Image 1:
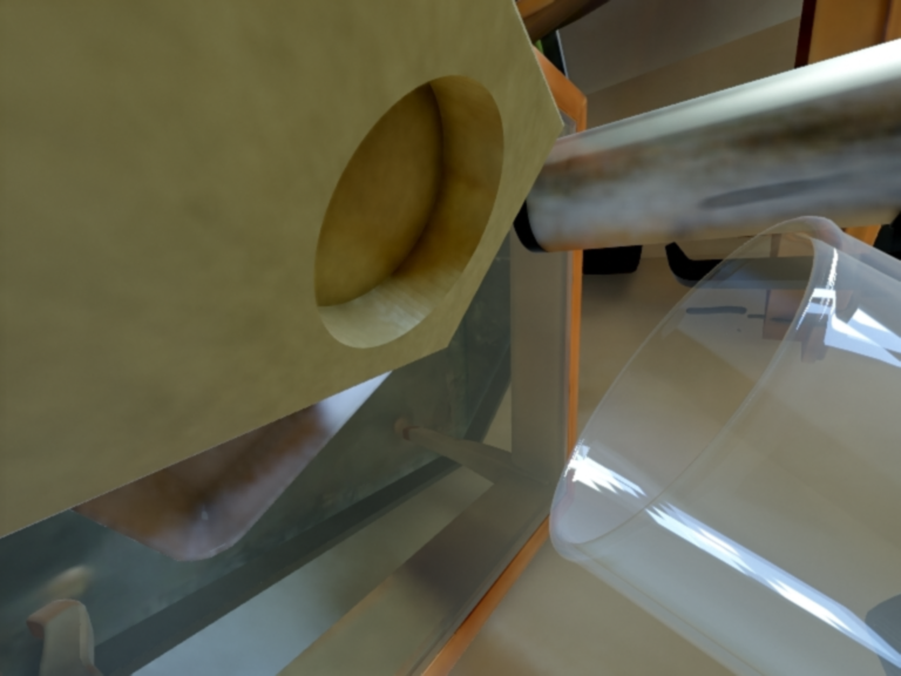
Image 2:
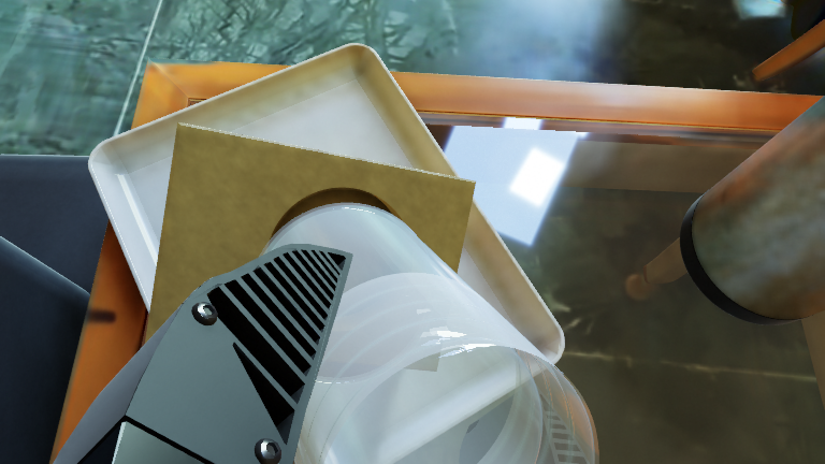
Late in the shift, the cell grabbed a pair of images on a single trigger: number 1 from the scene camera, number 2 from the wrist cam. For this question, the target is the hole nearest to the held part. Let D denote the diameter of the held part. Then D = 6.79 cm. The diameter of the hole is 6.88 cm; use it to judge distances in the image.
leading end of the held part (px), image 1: (646, 386)
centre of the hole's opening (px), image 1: (426, 238)
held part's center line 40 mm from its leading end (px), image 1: (890, 533)
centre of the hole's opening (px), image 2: (342, 260)
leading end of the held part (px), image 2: (345, 294)
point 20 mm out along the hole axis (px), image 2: (348, 270)
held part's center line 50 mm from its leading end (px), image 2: (373, 340)
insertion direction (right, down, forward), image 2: [-0.25, -0.16, 0.95]
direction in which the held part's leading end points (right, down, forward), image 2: [-0.27, -0.15, 0.95]
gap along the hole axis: 60.2 mm
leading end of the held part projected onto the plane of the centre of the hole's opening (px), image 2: (327, 260)
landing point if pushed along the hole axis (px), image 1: (410, 239)
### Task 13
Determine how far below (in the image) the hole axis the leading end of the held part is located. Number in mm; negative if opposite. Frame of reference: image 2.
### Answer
-0.4
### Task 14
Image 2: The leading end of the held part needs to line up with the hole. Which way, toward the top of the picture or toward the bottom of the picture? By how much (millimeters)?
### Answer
down, 0.4 mm
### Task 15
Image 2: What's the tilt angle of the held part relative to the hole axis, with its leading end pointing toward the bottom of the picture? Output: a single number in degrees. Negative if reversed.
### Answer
0
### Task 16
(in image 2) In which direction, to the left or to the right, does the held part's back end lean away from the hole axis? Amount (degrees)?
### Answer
right, 1°
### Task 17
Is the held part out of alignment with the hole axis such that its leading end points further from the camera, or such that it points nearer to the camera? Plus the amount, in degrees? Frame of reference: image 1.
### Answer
nearer, 1°
